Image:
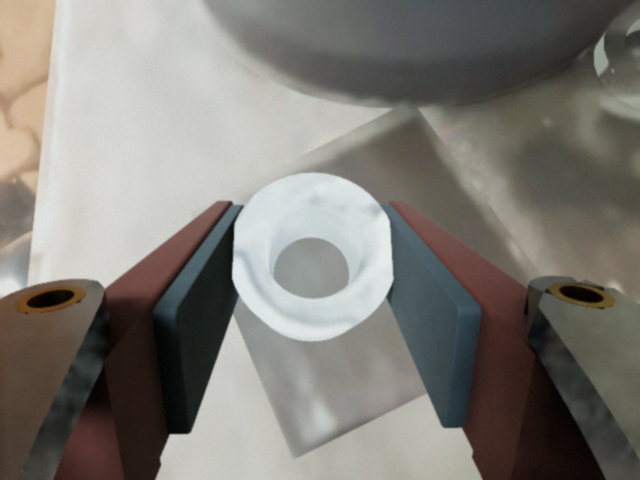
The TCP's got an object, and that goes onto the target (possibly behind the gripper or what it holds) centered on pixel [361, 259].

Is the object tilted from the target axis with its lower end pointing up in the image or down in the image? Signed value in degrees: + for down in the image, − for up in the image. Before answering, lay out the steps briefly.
Lower end at x=311, y=273
20 mm back along its center line: x=312, y=257
If it were straight, that would be at x=297, y=255
The difference has a component of 2.0 px down in the image
At about 3.98 px/mm, that's 2.0 / 3.98 = 0.5 mm
Its back end leans asin(0.5 / 20) = 1° that way, so its lower end points up in the image
Answer: -1
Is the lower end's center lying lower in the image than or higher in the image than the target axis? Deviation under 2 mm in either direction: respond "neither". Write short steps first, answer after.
Lower end at x=311, y=273, target at x=361, y=259
Gap along the axis ≈ 6.5 mm
Pushed straight on, it lands at x=315, y=278
Its miss has a component of 16.9 px down in the image
Scale that way ≈ 3.21 px/mm
Offset = 16.9 / 3.21 = 5.3 mm
Answer: Lower
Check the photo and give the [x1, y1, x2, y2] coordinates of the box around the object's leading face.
[245, 212, 376, 340]
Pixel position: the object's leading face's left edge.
x=245, y=273
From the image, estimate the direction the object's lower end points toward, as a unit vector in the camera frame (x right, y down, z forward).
[-0.04, 0.28, 0.96]
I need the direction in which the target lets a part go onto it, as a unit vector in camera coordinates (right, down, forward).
[0.15, 0.30, 0.94]
